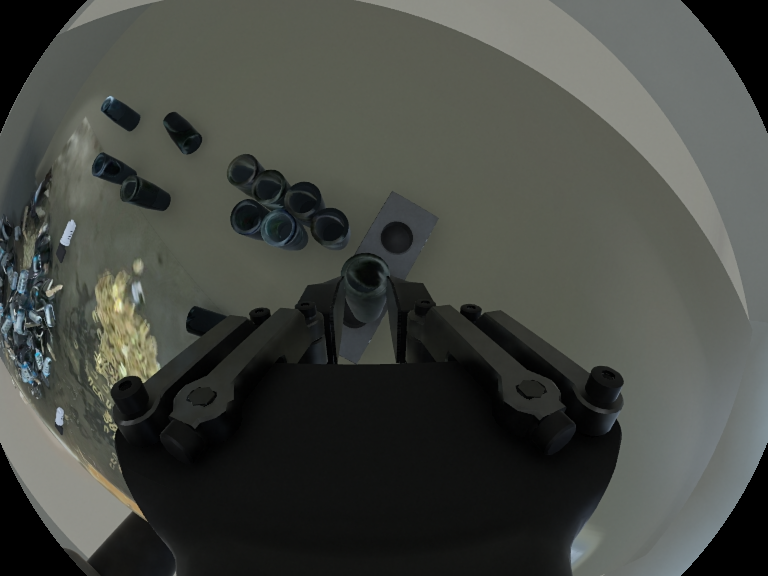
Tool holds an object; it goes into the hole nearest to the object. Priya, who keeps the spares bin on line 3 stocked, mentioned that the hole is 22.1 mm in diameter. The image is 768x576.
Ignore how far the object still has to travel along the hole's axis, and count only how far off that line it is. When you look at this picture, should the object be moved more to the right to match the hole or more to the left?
left

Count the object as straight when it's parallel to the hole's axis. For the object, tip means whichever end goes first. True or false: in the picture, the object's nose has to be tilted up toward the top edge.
True

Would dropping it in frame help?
Yes

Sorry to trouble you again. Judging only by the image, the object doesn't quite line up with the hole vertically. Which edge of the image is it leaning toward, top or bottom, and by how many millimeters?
Top, 3 mm
